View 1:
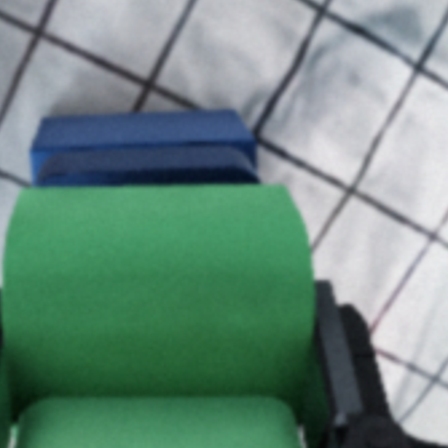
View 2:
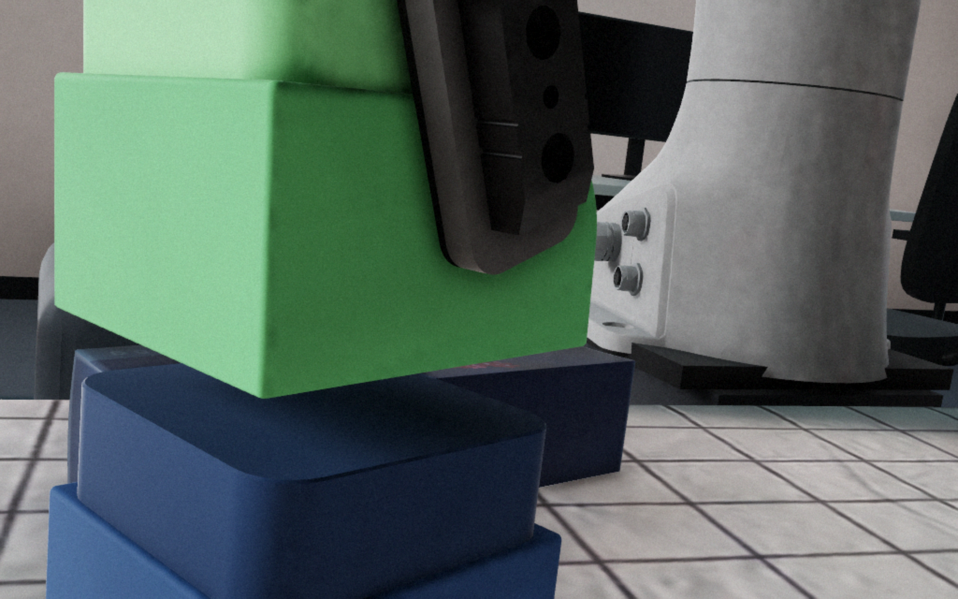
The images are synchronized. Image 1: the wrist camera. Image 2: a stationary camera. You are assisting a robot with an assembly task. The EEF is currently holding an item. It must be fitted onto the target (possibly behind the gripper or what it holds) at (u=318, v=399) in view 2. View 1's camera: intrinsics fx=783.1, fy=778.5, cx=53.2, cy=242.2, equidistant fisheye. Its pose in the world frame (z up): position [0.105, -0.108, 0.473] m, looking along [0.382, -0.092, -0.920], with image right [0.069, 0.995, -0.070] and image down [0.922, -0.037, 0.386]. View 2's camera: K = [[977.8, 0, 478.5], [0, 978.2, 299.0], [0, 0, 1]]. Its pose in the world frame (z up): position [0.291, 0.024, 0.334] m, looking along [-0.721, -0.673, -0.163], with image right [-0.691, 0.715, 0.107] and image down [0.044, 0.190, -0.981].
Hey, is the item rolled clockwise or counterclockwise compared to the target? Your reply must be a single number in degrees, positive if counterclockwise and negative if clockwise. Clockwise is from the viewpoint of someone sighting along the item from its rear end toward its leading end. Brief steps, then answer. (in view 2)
Across its leading end, its midline runs from [140, 346] to [458, 311]
Matched to the target, that would run from [142, 347] to [456, 310]
So it's rolled about 1° clockwise
Answer: -1
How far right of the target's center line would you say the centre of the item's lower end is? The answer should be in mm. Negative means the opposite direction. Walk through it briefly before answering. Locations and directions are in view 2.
Leading end at [321, 326], target at [318, 399]
Gap along the axis ≈ 12.7 mm
Pushed straight on, it lands at [315, 401]
Its miss has a component of 2.8 px left
Scale that way ≈ 6.07 px/mm
Offset = 2.8 / 6.07 = 0.5 mm
Answer: -0.5
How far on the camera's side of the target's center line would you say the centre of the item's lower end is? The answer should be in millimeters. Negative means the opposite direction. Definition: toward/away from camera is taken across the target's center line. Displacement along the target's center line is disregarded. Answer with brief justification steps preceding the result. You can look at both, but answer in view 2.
View 2: leading end at [321, 326], target at [318, 399]
View 1: leading end at [153, 303], target at [149, 278]
Let g be the gap along the axis, d the offset away from view 2's camera, and s the offset to the right in view 2
s ≈ -0.5 mm
In view 2 it looks 12.0 mm out along the axis: 0.96 g + 0.28 d = 12.0
In view 1 it looks 0.4 mm across the axis (right is positive): -0.75 d + 0.67 s = 0.4
Solving: g = 12.8 mm, d = -1.0 mm
Answer: +1.0
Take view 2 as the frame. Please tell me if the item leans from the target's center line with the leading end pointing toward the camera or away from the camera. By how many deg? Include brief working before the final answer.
If it were straight, the item would be seen about 78° from end-on
It's seen about 78° from end-on
Its rear end leans 78 - 78 = 0°
Answer: 0 degrees
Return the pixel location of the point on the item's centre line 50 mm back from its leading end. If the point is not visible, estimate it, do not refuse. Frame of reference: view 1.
[160, 428]
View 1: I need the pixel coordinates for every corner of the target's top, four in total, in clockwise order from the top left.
[25, 173], [267, 164], [258, 370], [43, 378]
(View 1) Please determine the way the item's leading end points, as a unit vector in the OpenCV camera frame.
[0.08, -0.42, 0.91]
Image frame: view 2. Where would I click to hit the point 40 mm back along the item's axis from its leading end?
[333, 77]
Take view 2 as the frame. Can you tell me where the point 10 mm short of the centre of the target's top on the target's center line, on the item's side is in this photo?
[322, 341]
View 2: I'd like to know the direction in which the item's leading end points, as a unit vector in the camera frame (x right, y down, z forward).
[-0.07, 0.98, 0.17]
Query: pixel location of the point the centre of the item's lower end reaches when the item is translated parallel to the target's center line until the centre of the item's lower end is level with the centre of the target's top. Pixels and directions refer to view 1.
[151, 281]
